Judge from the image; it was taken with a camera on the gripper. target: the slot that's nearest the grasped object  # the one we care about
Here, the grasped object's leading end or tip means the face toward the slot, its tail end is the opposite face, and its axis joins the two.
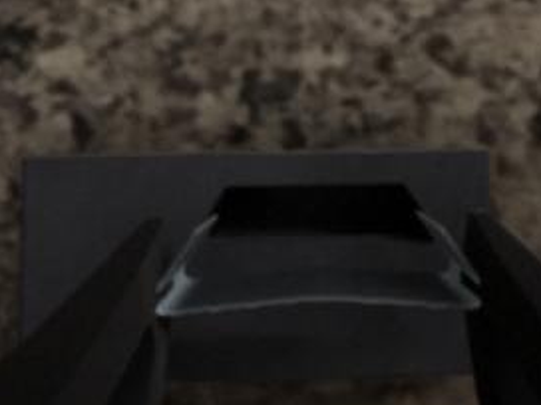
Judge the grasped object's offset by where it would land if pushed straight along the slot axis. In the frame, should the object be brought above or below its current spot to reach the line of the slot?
Above
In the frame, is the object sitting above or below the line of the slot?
Below
